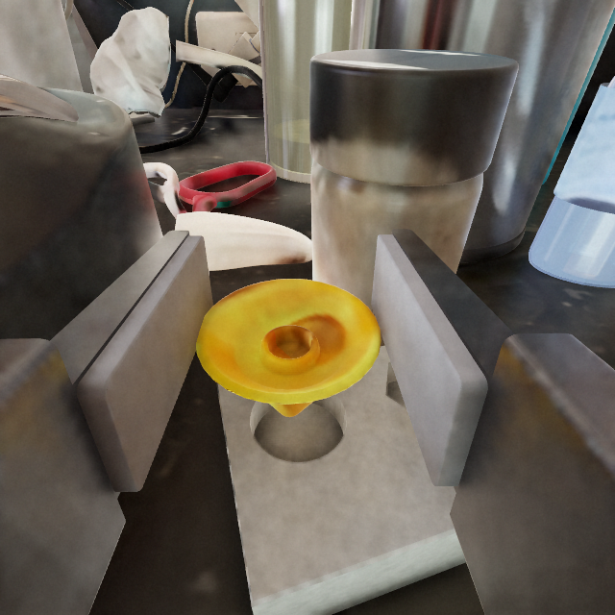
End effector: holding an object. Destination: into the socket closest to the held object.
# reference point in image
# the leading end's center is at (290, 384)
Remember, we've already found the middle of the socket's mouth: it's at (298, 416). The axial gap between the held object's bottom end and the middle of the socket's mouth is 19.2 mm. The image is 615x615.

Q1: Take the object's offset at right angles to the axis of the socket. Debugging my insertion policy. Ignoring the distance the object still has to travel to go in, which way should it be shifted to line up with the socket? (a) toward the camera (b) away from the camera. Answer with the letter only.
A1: b

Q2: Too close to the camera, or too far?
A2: Too close.
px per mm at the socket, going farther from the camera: 3.1

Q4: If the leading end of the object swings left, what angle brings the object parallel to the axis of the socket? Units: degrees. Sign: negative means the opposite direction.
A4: 0

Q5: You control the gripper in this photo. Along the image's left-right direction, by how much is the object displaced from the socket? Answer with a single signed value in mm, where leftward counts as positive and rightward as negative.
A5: +1.8 mm
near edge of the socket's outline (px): (299, 462)
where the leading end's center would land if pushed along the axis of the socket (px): (291, 432)
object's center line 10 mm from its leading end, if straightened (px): (290, 353)

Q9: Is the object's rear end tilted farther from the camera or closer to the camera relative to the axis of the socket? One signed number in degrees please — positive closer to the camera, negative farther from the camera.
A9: -1
